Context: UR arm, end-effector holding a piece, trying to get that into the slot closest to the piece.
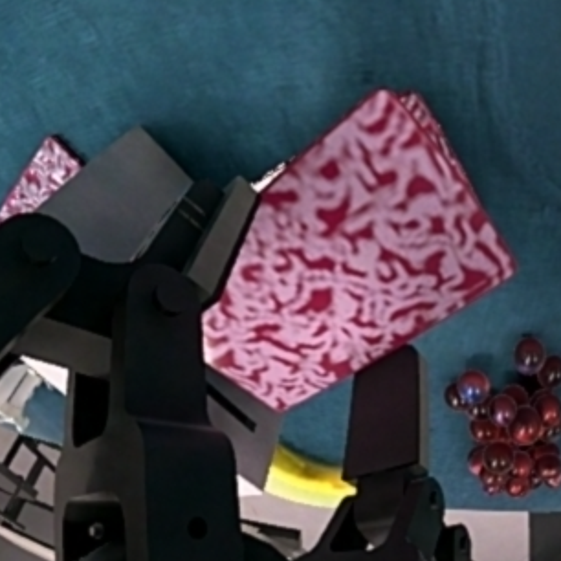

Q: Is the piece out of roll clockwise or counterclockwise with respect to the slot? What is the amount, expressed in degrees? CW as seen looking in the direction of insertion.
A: counterclockwise, 1 degree
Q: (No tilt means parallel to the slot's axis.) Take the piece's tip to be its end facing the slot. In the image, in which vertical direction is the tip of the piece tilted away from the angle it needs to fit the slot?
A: Down
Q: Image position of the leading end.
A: [214, 365]
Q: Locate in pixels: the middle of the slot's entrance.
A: [188, 371]
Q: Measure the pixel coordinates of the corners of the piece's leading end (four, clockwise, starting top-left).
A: [142, 309], [279, 407], [278, 413], [139, 314]
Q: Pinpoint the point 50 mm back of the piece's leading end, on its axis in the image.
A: [340, 275]
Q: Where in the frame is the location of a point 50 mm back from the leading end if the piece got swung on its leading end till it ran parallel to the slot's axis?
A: [355, 312]
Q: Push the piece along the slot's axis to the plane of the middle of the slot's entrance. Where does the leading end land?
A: [190, 374]
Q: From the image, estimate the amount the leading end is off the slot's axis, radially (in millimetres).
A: 0.9 mm
